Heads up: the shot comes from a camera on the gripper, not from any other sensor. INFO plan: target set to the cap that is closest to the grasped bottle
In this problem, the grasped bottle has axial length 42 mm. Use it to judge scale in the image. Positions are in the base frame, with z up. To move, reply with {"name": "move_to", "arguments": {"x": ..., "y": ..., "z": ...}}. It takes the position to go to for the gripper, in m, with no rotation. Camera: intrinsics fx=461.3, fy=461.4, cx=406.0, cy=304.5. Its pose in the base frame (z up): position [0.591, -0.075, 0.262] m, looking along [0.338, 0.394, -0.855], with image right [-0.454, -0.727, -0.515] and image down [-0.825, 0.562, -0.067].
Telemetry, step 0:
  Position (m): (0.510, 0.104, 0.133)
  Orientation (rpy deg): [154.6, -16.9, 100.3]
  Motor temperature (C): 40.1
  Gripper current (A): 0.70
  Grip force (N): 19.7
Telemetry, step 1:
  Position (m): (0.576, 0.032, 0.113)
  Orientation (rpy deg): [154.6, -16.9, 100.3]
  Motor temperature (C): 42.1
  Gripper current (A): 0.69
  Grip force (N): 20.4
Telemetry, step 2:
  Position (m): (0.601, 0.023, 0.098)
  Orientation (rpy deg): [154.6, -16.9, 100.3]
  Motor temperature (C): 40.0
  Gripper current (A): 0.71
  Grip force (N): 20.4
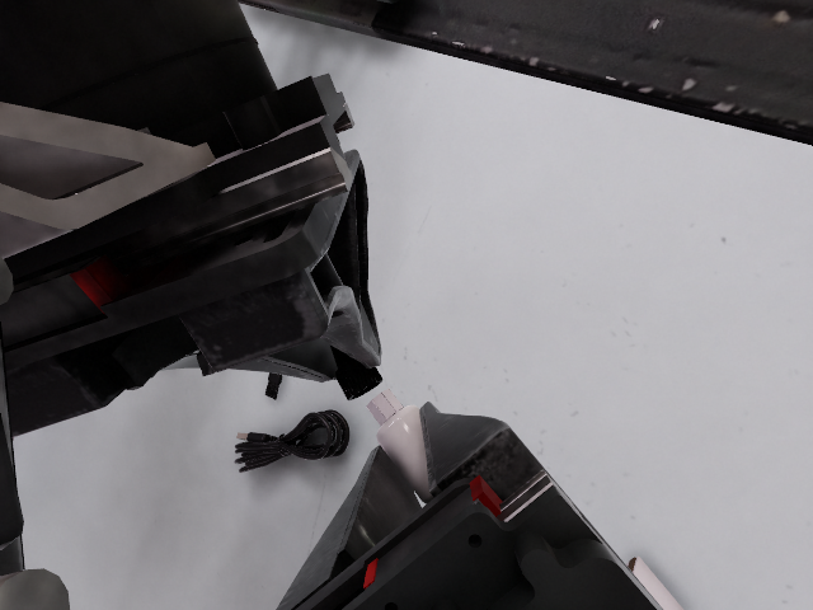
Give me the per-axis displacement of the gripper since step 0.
(0.091, -0.081, -0.035)

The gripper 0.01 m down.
{"name": "move_to", "arguments": {"x": 0.601, "y": 0.023, "z": 0.088}}

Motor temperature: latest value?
40.0 C
